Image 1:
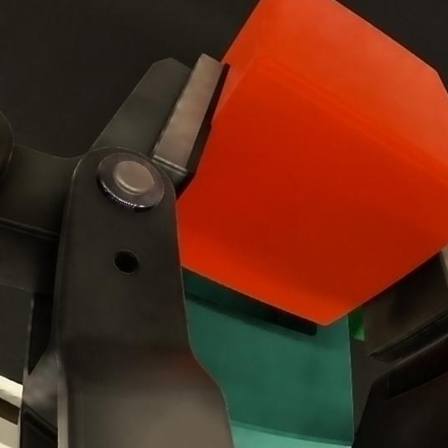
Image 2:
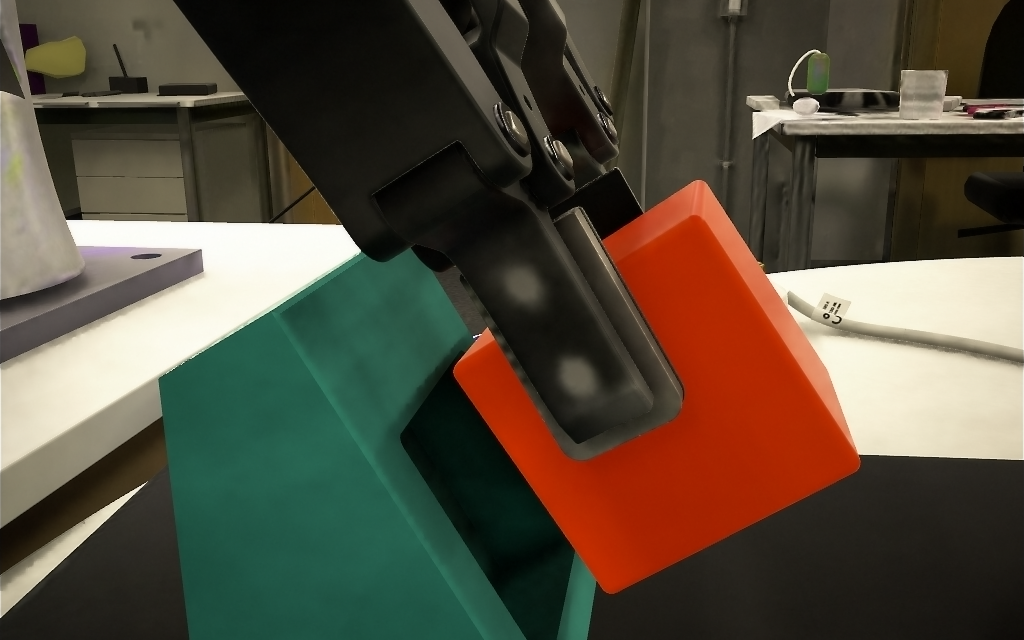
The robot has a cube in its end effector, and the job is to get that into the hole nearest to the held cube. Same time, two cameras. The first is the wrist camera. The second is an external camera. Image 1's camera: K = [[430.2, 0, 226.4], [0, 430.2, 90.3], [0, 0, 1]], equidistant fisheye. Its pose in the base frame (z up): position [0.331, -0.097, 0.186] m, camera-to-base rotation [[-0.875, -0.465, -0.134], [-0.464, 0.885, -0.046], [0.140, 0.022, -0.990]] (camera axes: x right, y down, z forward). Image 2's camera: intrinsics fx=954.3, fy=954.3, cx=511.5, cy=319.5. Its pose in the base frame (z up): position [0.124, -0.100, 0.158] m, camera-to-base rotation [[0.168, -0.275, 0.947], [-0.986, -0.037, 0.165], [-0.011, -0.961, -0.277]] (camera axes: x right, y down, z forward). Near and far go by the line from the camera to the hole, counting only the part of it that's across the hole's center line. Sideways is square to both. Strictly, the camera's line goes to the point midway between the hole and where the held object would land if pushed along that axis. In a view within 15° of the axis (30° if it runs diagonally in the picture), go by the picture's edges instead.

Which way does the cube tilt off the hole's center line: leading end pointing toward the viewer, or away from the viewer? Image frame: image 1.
Away

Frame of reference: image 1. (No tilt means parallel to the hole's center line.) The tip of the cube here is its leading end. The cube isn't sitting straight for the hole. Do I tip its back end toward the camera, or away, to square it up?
Away

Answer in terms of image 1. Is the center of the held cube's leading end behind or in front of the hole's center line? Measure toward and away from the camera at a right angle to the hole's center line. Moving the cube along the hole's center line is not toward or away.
In front

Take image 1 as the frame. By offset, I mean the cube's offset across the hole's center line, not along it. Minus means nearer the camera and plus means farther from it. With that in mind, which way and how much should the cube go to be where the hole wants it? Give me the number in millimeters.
+6.3 mm

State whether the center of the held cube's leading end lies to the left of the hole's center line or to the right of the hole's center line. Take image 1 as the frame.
Left

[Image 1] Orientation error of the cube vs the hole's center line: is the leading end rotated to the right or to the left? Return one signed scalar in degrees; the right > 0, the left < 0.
-3

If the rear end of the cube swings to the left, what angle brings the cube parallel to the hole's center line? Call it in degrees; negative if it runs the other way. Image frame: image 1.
3

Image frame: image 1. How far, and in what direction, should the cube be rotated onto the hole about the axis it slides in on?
2 degrees counterclockwise

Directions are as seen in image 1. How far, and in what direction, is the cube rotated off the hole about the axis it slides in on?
2 degrees clockwise

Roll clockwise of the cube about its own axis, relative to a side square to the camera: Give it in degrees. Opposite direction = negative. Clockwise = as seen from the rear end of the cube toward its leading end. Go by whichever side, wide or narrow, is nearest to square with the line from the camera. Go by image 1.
-23
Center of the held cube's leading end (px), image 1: (251, 212)
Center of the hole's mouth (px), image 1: (242, 235)
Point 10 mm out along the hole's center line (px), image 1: (261, 214)
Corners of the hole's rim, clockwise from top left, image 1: (181, 144), (312, 208), (317, 338), (137, 270)
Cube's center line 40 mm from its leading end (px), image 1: (351, 102)
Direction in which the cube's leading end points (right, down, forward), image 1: [-0.48, 0.71, 0.52]
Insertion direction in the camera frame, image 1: [-0.47, 0.75, 0.47]
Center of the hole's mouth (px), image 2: (501, 494)
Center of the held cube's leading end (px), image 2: (550, 435)
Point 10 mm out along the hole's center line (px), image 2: (544, 473)
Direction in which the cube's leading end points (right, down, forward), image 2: [-0.80, 0.51, 0.31]
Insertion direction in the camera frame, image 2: [-0.84, 0.46, 0.28]
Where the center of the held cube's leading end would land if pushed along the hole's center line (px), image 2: (493, 464)
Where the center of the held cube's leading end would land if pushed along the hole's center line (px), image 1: (225, 241)
